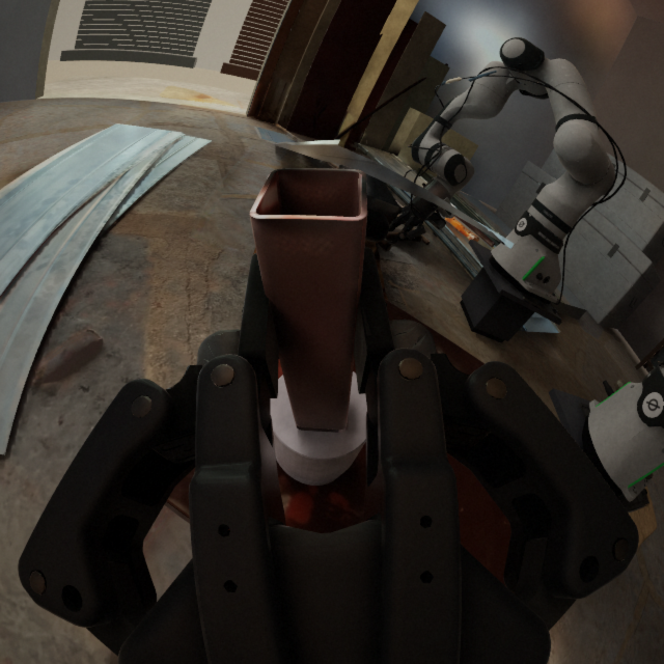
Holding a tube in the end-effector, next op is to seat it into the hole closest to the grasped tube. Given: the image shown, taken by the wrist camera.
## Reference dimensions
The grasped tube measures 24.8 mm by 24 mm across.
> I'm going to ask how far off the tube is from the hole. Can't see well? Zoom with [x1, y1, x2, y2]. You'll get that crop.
[200, 250, 420, 470]
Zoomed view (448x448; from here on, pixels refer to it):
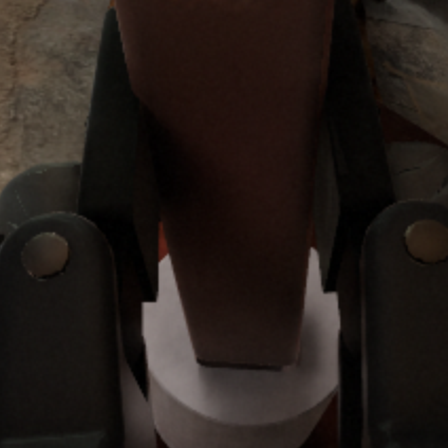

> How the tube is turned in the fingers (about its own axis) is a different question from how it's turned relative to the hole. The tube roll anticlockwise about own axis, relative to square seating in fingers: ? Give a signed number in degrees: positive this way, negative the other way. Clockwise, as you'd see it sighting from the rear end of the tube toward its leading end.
-8

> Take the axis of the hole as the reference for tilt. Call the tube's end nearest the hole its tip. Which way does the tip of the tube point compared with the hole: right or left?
Right

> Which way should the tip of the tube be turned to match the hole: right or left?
Left

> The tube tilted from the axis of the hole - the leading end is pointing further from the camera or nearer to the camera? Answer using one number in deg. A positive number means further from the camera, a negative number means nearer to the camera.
1

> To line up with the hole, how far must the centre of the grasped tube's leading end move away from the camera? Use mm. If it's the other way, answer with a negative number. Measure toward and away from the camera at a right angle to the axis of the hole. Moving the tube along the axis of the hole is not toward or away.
0.0

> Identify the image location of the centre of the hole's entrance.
(248, 319)

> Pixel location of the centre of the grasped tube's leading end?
(249, 314)

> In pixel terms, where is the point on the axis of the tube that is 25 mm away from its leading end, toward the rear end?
(246, 261)

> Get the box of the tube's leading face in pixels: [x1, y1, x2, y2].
[191, 265, 303, 367]

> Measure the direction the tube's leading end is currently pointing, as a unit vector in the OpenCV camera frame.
[0.00, 0.61, 0.79]

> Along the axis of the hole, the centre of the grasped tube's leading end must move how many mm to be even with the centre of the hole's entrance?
2.4 mm

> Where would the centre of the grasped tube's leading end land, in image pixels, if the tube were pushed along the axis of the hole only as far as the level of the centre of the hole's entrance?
(248, 319)

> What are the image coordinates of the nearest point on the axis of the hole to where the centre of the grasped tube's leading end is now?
(249, 314)
